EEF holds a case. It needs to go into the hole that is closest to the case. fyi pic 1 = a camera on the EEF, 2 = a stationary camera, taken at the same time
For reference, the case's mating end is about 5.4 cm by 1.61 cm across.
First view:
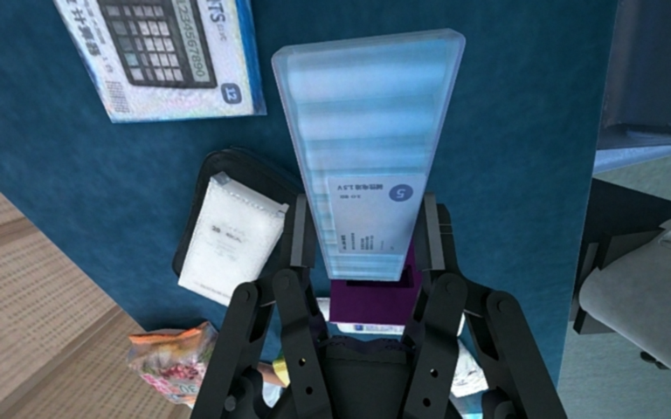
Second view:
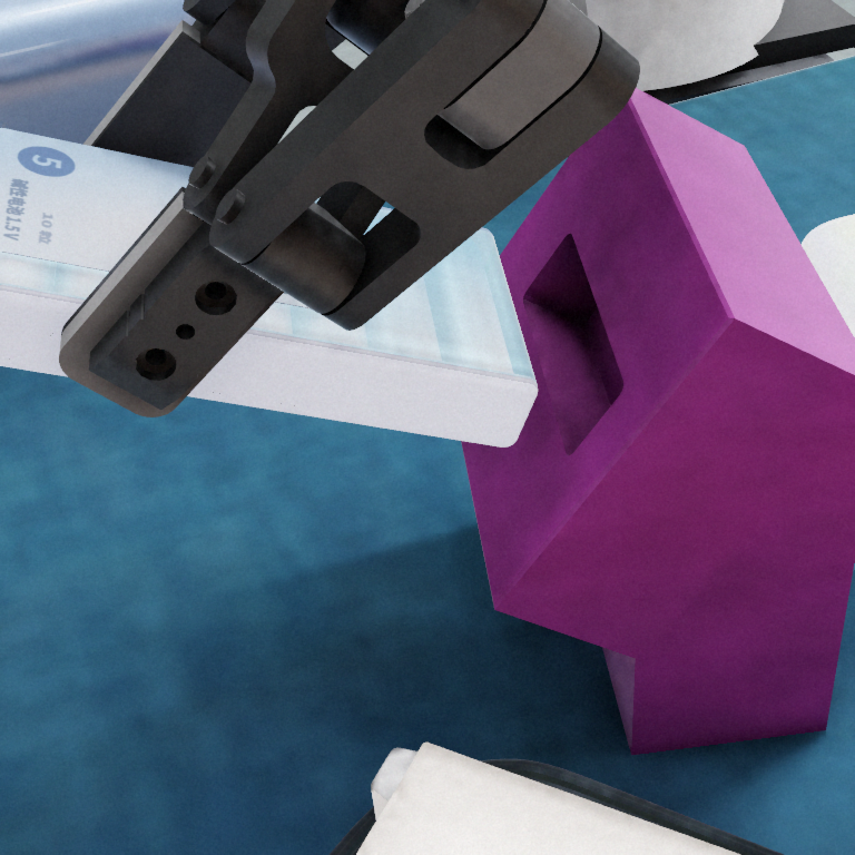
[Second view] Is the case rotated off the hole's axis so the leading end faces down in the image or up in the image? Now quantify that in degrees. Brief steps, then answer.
Leading end at (504, 334)
50 mm back along its center line: (257, 285)
If it were straight, that would be at (278, 236)
The difference has a component of 54.5 px down in the image
At about 5.39 px/mm, that's 54.5 / 5.39 = 10.1 mm
Its rear end leans asin(10.1 / 50) = 12° that way, so its leading end points up in the image
Final answer: up, 12°
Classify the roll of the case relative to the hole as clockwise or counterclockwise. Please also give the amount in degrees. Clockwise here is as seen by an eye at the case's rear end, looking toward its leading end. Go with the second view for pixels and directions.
clockwise, 1°
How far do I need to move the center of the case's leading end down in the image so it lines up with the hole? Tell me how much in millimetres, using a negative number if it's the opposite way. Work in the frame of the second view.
-4.5
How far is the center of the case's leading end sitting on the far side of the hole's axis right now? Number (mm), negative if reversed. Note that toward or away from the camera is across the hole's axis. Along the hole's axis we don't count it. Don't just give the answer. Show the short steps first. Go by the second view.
The second view: leading end at (504, 334), hole at (569, 338)
The first view: leading end at (363, 271), hole at (378, 275)
Let g be the gap along the axis, d the offset away from the second view's camera, and s the offset downward in the second view
s ≈ 4.5 mm
In the second view it looks 11.9 mm out along the axis: 0.89 g + 0.45 d = 11.9
In the first view it looks -2.4 mm out along the axis: 0.24 g + 0.75 d + 0.61 s = -2.4
Solving: g = 20.1 mm, d = -13.3 mm
Final answer: -13.3
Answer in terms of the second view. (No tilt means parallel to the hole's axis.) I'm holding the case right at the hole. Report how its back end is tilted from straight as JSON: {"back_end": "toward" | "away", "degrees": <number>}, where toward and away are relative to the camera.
{"back_end": "away", "degrees": 5}
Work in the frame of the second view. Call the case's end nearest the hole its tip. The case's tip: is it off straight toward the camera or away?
Toward, by 5°.
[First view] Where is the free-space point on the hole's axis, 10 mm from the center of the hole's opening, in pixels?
(379, 272)
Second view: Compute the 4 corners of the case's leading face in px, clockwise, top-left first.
(496, 229), (543, 389), (514, 452), (471, 288)
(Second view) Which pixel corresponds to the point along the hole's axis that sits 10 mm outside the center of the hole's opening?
(529, 321)
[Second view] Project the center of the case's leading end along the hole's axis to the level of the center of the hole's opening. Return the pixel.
(587, 370)
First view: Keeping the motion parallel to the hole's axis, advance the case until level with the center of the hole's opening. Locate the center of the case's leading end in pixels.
(362, 277)
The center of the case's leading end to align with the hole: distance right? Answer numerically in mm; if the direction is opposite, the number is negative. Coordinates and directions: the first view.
14.0
